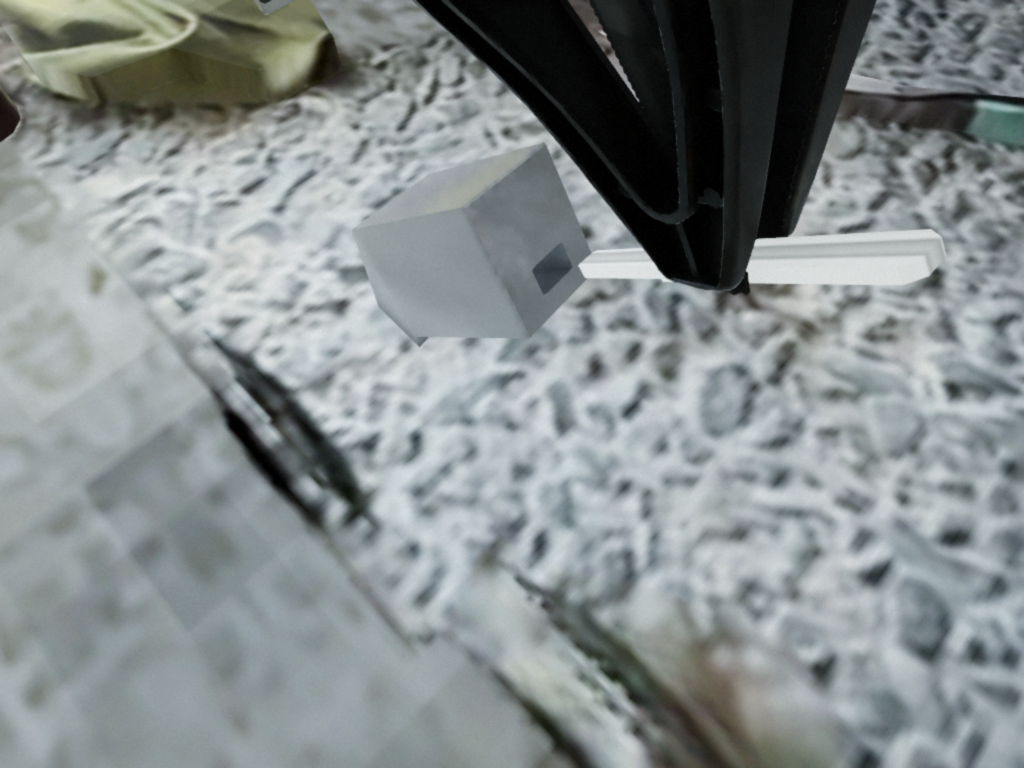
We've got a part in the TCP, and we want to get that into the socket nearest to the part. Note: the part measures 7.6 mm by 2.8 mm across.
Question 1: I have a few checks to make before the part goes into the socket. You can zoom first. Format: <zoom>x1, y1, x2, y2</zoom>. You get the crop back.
<zoom>480, 170, 710, 400</zoom>
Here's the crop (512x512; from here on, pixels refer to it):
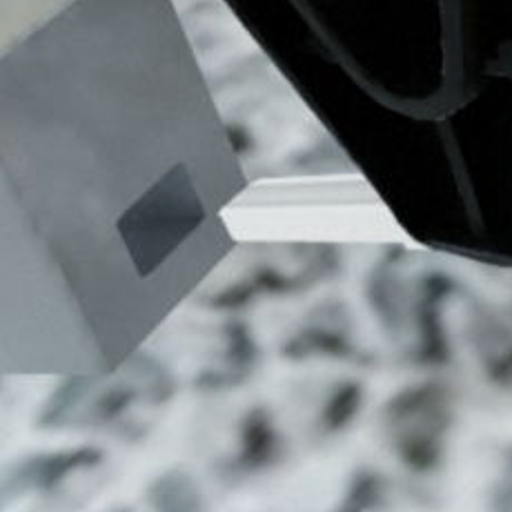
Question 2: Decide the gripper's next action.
Tilt the part's tail end 2° up in the image and 14° away from the camera, pivoting on its leading end. Roll it 2° clockwise, as seen from its tail end. Shift the part 2.8 mm away from the camera. Then guide it straight in.
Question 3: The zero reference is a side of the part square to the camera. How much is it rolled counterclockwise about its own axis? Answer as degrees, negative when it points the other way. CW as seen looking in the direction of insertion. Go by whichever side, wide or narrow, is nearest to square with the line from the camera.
34
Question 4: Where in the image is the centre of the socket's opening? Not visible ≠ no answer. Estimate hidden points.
(162, 219)
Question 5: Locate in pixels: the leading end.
(242, 209)
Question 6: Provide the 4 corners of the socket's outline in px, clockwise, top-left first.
(114, 222), (181, 158), (206, 216), (142, 281)
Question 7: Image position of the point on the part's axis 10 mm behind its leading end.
(313, 208)
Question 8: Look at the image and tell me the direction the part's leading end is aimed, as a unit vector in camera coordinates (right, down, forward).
[-0.50, -0.14, 0.85]
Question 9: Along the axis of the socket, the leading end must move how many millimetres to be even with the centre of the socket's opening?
12.4 mm
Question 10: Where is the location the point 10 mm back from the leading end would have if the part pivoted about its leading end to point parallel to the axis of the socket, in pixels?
(334, 201)
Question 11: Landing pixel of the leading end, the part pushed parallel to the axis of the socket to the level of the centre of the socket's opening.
(142, 218)
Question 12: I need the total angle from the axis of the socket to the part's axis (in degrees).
14°
